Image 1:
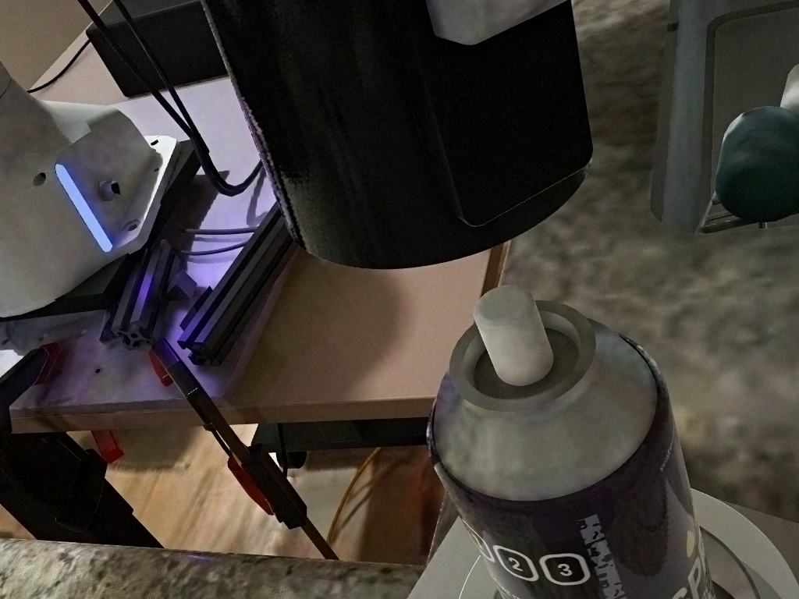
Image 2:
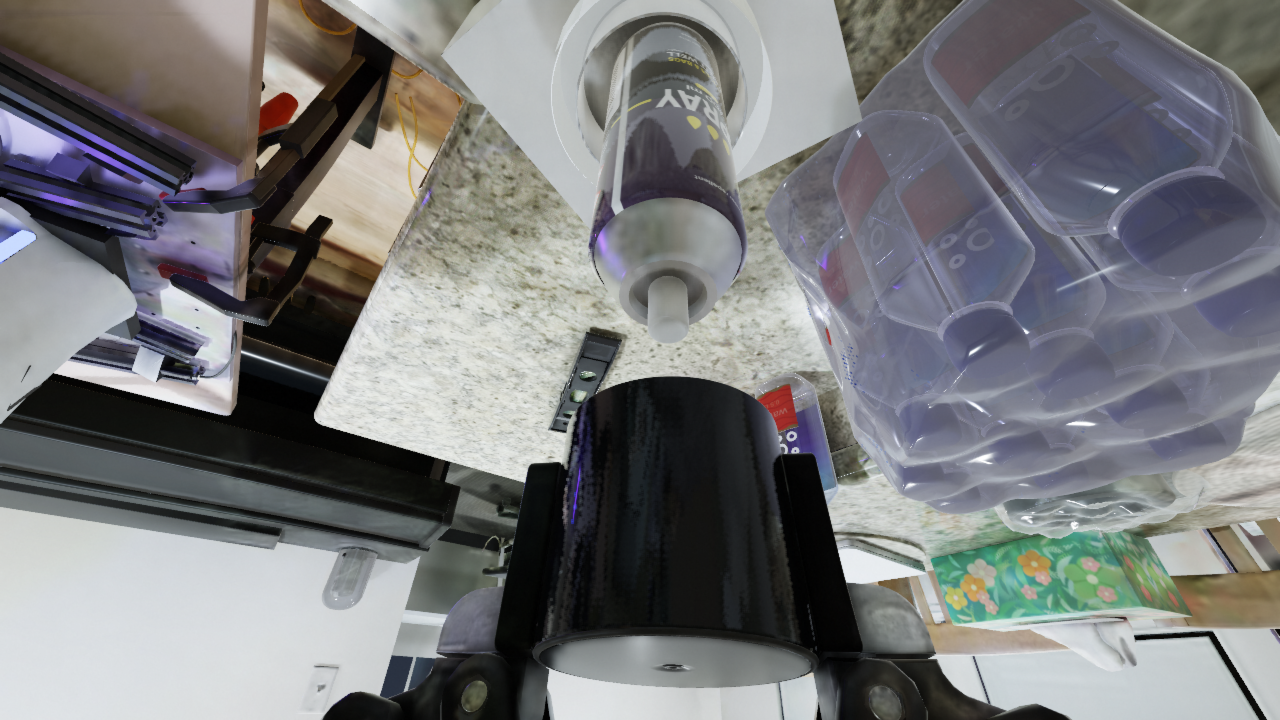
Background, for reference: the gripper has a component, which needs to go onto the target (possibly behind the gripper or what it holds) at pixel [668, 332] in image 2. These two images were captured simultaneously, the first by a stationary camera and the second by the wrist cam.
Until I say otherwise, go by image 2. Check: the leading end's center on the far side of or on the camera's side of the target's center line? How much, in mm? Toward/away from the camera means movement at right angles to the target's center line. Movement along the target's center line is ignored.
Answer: 3.2 mm to the far side
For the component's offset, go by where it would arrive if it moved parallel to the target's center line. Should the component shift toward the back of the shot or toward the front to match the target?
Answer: Toward the front
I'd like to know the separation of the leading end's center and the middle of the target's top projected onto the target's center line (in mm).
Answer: 33.2
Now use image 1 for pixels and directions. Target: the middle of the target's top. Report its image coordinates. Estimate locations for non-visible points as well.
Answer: x=502, y=303
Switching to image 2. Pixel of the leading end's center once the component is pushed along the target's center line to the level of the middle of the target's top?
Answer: x=669, y=339
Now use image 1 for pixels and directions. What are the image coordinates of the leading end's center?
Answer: x=434, y=173
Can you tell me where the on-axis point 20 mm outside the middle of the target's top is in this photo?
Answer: x=472, y=223
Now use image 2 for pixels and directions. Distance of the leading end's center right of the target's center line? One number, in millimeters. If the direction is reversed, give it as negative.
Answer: 0.3
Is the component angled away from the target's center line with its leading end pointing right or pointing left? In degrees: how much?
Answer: 0 degrees
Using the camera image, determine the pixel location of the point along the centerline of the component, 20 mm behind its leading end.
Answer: x=671, y=520
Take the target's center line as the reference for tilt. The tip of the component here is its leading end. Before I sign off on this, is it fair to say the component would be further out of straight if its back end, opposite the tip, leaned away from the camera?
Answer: No
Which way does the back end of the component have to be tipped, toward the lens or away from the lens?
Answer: Away from the lens
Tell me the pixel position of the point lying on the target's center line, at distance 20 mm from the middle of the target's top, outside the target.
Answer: x=669, y=391
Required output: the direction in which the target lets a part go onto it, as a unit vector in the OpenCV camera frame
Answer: [0.03, -0.81, 0.59]
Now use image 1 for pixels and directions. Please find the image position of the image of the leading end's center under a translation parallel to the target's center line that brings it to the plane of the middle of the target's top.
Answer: x=488, y=313
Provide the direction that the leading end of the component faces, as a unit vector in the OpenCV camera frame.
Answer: [0.25, 0.76, 0.60]
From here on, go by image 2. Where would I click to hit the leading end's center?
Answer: x=670, y=442
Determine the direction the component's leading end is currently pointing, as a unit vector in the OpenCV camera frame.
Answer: [0.04, -0.74, 0.67]
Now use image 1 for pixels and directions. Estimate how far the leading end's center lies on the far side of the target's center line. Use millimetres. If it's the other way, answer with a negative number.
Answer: -1.2
